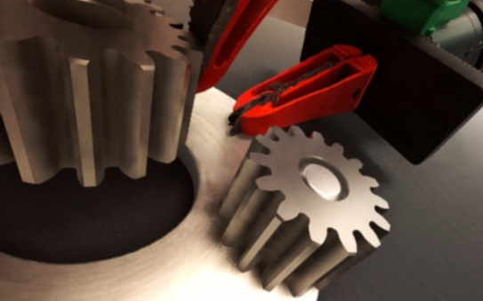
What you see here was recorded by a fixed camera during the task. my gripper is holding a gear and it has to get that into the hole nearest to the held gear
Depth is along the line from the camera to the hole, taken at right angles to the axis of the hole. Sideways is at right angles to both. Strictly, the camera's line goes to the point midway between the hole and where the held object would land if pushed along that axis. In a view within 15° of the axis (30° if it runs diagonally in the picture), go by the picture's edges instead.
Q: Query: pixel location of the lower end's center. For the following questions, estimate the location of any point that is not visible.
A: (94, 123)
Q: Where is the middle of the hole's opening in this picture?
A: (103, 170)
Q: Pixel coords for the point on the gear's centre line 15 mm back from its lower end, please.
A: (90, 65)
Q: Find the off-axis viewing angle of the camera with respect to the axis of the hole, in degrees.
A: 41
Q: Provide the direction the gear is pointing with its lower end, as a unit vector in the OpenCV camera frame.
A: [-0.37, 0.74, 0.56]
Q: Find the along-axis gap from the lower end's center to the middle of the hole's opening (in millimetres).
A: 13.3
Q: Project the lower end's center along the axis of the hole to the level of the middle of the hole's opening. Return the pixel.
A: (95, 160)
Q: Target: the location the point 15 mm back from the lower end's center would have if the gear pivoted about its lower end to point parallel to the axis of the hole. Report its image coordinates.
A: (92, 68)
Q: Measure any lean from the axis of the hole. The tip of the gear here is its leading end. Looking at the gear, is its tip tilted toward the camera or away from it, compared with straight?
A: toward
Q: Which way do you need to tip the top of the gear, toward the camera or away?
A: toward
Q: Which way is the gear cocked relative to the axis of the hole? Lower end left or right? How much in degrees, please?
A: 2° right
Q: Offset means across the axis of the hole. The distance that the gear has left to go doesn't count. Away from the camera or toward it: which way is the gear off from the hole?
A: away
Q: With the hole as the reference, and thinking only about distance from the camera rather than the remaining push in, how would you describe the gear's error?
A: Further from the camera than the target
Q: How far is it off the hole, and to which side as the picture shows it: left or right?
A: 1.6 mm to the left
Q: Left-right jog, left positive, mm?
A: -1.6 mm
